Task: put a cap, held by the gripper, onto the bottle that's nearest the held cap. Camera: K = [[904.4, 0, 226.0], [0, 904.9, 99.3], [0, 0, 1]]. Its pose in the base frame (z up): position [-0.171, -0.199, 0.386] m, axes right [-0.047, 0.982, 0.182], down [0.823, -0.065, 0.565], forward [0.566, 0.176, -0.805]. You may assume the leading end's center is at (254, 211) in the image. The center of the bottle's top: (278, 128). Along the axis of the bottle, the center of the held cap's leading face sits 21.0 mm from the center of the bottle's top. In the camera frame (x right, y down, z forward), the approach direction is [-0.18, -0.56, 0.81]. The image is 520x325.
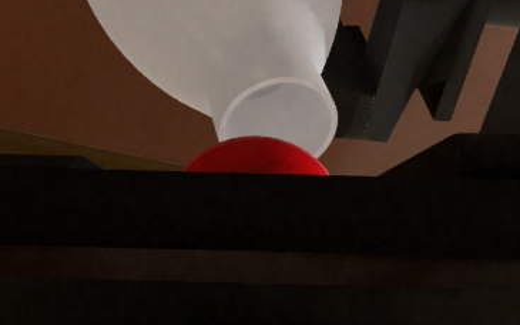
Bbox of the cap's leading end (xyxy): [169, 134, 339, 282]
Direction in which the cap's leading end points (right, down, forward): [0.03, -0.40, 0.92]
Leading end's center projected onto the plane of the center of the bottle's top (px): (232, 142)

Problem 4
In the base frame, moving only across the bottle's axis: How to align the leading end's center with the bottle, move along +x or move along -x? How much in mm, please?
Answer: -x, 2.5 mm

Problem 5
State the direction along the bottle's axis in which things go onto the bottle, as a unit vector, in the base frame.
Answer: [0.00, 0.00, -1.00]

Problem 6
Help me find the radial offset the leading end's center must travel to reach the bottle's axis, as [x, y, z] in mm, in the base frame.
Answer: [-2.5, 9.3, 0.0]

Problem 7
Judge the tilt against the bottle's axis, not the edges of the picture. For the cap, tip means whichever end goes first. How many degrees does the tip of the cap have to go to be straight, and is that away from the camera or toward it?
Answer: 14°, toward the camera

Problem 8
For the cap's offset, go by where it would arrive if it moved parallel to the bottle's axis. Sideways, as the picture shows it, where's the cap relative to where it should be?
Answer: Too far left

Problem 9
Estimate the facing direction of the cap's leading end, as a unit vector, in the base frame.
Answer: [0.19, 0.21, -0.96]
